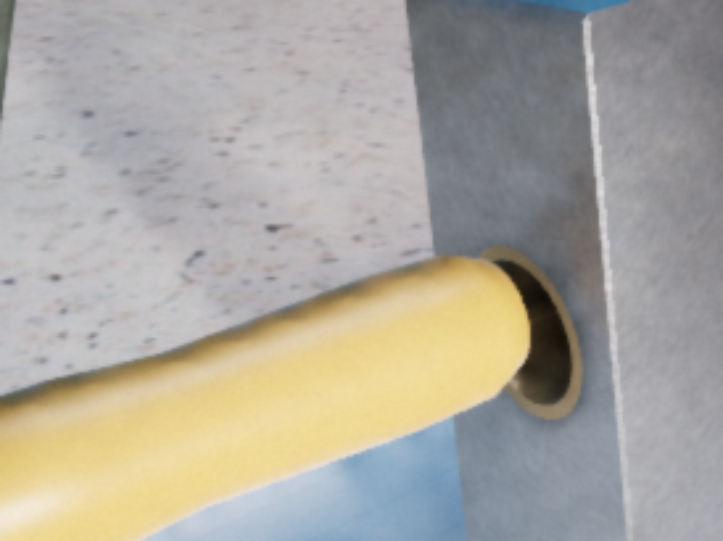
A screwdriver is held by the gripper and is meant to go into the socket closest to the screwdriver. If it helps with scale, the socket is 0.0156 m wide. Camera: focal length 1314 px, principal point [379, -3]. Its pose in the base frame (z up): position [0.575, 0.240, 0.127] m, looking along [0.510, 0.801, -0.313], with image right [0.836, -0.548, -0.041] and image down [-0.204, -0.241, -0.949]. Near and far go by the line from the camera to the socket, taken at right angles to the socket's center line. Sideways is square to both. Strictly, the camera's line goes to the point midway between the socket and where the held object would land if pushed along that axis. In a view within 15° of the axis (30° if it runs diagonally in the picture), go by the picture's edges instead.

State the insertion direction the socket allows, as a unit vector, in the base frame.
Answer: [1.00, 0.00, 0.00]

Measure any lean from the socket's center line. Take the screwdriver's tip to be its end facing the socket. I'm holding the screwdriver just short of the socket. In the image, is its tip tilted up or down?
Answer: Down

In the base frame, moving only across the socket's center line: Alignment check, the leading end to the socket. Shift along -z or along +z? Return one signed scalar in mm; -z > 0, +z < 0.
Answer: 5.9

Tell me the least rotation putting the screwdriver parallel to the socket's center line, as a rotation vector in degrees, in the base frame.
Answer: [0, -3, -1]

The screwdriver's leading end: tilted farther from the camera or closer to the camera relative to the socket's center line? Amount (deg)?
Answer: farther, 3 degrees

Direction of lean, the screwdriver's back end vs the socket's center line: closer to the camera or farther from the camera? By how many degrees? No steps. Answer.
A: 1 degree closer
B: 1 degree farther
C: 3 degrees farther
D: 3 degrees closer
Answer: D

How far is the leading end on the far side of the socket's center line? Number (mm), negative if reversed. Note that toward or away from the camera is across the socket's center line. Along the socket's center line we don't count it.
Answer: -6.2

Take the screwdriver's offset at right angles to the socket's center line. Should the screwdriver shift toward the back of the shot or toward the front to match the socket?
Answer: Toward the back
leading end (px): [500, 312]
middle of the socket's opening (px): [522, 332]
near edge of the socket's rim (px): [560, 316]
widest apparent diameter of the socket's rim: 154 px
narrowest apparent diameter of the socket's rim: 78 px
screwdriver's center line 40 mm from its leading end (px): [125, 450]
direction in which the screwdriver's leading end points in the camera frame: [0.83, -0.15, 0.54]
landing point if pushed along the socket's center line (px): [542, 295]
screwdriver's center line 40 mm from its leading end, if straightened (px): [123, 468]
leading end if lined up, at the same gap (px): [481, 349]
